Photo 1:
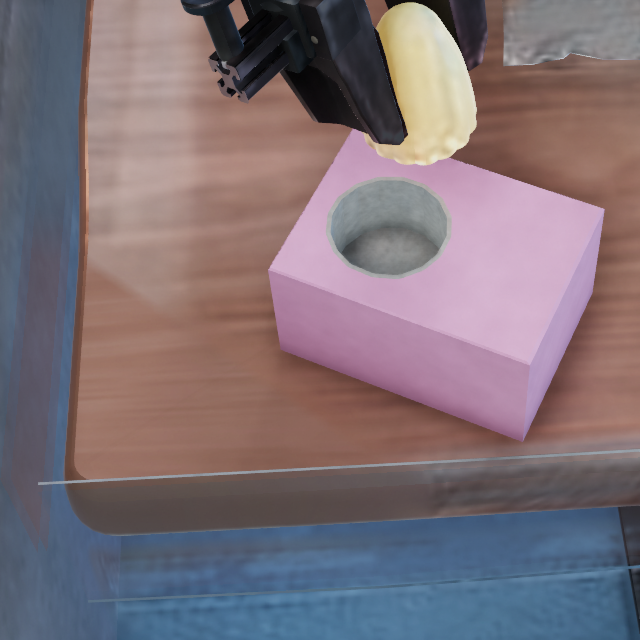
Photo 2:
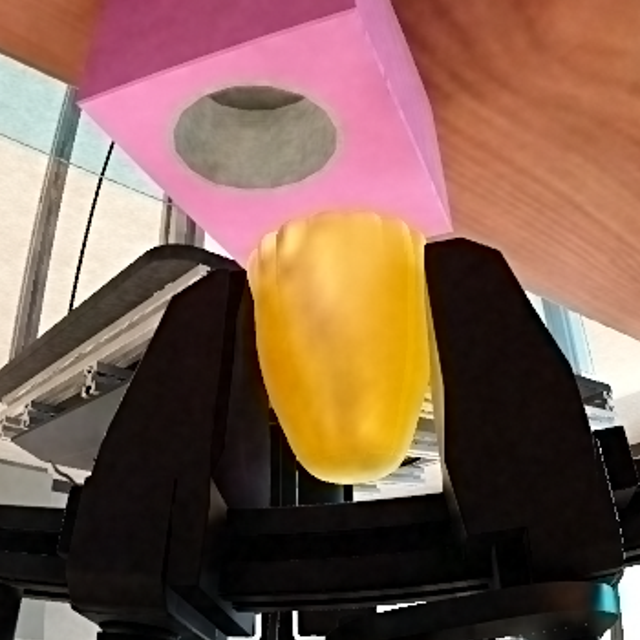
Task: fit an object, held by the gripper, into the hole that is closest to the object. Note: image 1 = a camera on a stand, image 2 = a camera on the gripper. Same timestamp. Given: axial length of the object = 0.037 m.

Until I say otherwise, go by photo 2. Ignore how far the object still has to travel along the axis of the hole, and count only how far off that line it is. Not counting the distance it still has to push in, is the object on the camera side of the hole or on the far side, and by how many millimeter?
On the camera side, 3.3 mm.

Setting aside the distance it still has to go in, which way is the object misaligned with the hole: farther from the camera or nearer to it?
Nearer

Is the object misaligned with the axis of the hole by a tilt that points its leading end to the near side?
No

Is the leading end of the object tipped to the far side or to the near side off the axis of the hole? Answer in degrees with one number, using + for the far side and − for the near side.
5

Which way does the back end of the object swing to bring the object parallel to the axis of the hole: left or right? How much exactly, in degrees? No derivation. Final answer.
0 degrees
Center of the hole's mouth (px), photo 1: x=388, y=226
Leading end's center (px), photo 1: x=418, y=123
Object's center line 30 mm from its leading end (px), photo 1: x=410, y=38
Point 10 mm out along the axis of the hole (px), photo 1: x=387, y=204
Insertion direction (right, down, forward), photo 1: [0.06, 0.55, 0.83]
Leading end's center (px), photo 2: x=338, y=262
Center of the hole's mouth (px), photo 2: x=254, y=142
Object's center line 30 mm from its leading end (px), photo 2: x=350, y=434
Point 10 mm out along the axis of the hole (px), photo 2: x=253, y=184
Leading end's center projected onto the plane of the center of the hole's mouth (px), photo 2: x=330, y=130
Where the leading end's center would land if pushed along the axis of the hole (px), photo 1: x=419, y=190

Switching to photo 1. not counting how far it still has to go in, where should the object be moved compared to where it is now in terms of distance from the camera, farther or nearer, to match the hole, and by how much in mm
nearer, 12.3 mm

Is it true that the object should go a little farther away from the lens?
No

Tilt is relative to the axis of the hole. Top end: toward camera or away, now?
away
